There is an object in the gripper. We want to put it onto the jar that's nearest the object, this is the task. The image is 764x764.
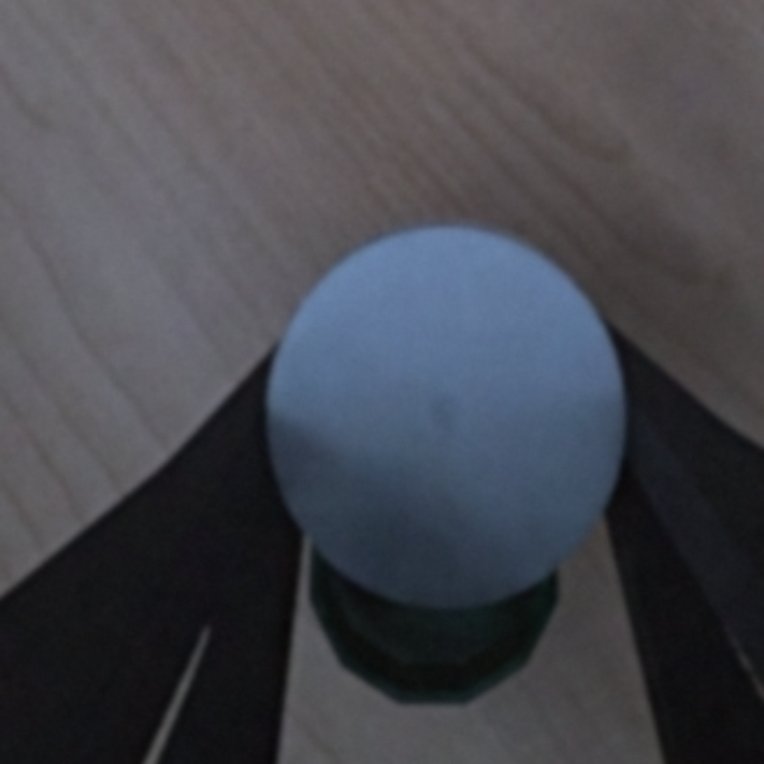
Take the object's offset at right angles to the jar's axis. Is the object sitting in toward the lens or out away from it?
in
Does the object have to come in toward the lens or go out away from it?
out
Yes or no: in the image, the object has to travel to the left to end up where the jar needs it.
Yes
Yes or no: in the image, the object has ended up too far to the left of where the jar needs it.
No
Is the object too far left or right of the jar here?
right
